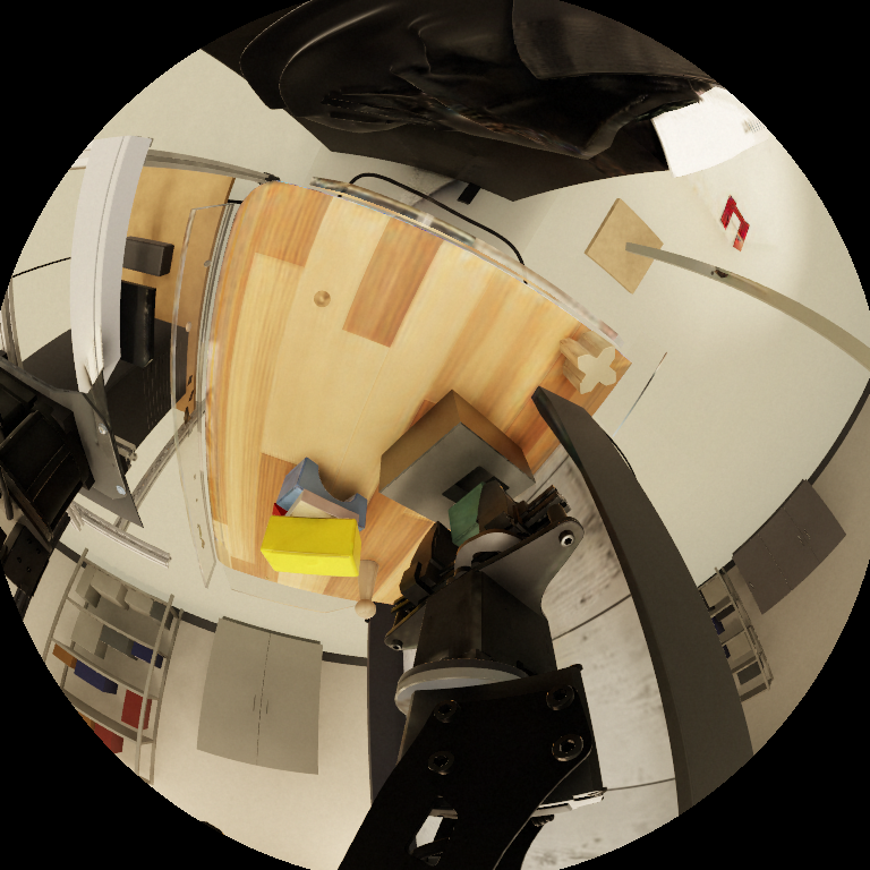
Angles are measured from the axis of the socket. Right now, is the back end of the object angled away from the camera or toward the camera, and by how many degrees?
Toward the camera, 12 degrees
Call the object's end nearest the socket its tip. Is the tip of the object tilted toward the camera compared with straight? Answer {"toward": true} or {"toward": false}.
{"toward": false}
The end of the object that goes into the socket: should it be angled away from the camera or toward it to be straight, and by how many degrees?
Toward the camera, 12°
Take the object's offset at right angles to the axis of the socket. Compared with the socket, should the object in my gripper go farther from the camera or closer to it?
It should go closer to the camera.
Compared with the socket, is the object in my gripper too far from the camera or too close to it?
It's too far from the camera.
